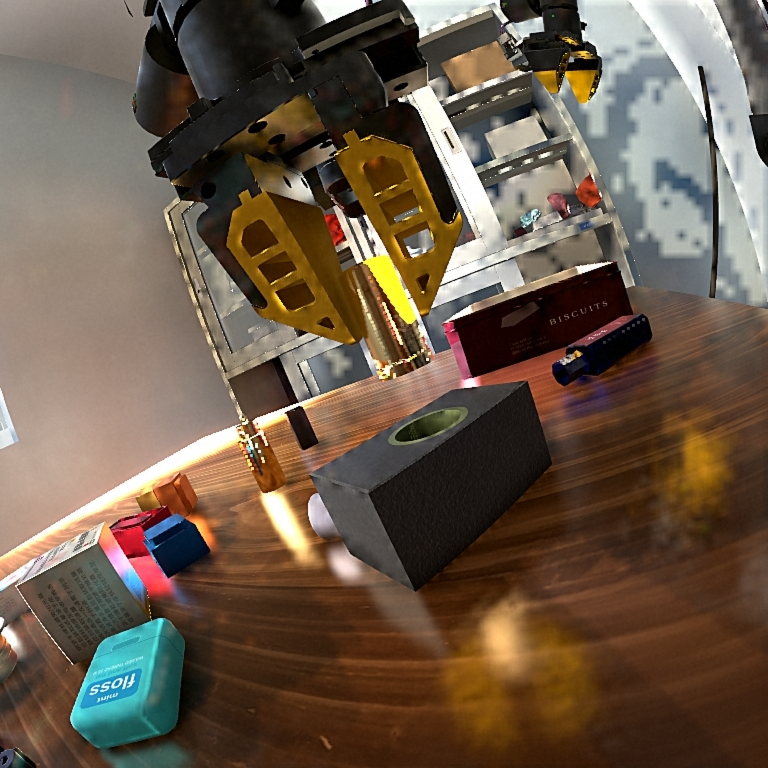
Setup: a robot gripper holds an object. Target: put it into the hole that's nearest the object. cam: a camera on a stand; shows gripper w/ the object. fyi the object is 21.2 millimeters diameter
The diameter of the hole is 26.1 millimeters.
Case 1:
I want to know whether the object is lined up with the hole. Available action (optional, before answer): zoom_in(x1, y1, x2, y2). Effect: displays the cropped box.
zoom_in(280, 260, 540, 520)
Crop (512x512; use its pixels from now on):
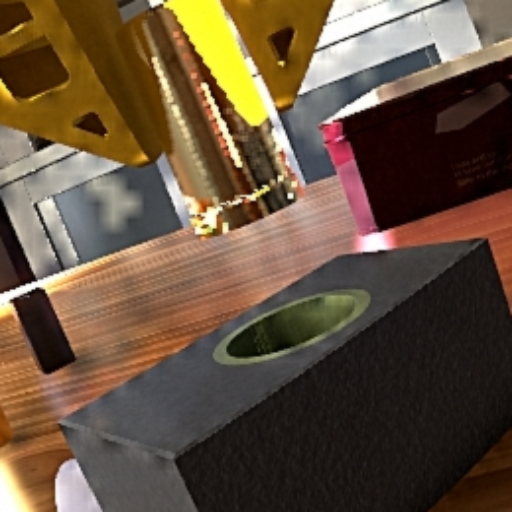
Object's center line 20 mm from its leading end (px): [209, 117]
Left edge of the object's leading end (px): [199, 238]
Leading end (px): [251, 216]
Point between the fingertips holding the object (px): [220, 132]
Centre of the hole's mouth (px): [291, 324]
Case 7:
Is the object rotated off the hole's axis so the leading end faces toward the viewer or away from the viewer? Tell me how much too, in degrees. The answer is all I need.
1° toward
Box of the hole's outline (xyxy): [226, 294, 357, 357]
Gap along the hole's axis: 21.1 mm
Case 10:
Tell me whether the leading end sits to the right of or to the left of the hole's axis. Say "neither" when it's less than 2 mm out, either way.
neither
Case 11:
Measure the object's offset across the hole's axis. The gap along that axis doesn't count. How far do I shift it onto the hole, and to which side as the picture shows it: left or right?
0.6 mm to the left
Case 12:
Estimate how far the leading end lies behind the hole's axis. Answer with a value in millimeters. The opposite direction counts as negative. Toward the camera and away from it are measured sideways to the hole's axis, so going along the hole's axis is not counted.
3.5
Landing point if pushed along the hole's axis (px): [292, 319]
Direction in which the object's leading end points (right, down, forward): [0.39, 0.91, 0.12]
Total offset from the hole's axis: 3.5 mm
